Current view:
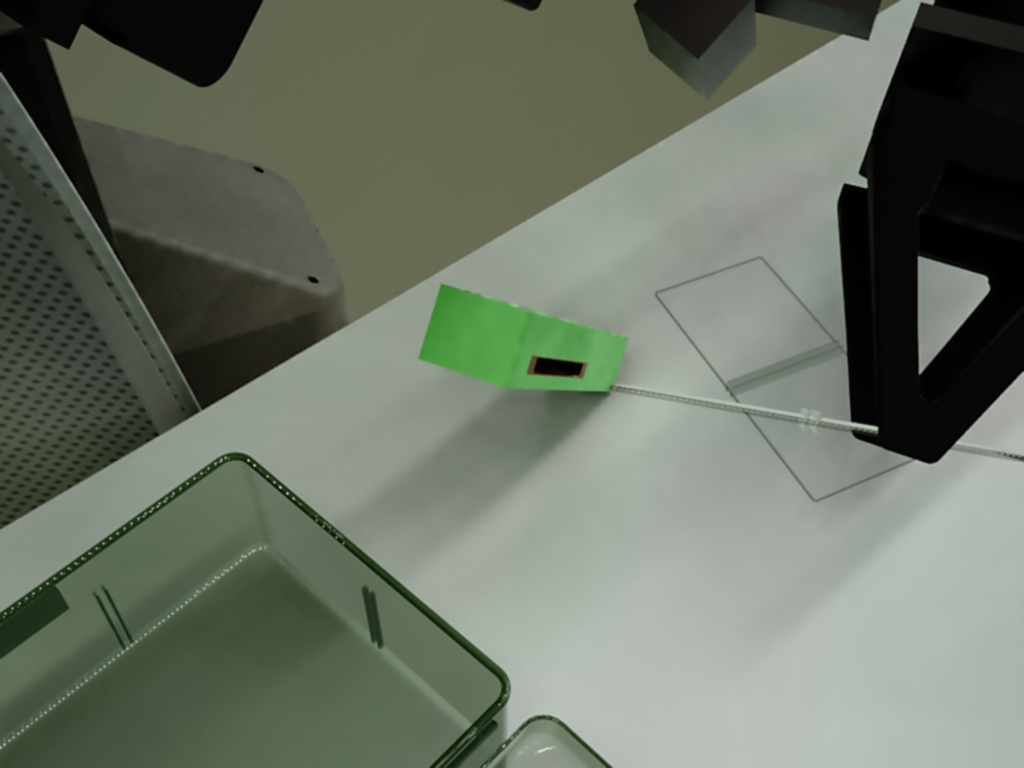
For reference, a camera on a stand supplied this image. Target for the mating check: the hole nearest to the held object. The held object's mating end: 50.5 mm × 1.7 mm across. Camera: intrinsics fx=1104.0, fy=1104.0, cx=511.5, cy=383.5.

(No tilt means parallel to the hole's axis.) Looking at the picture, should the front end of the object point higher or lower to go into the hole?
higher
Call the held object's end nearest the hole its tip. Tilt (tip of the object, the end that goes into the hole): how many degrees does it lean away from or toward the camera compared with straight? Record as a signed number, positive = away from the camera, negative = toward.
-3.7°
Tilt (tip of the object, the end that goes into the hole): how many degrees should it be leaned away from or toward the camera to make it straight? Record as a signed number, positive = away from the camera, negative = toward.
3.7°
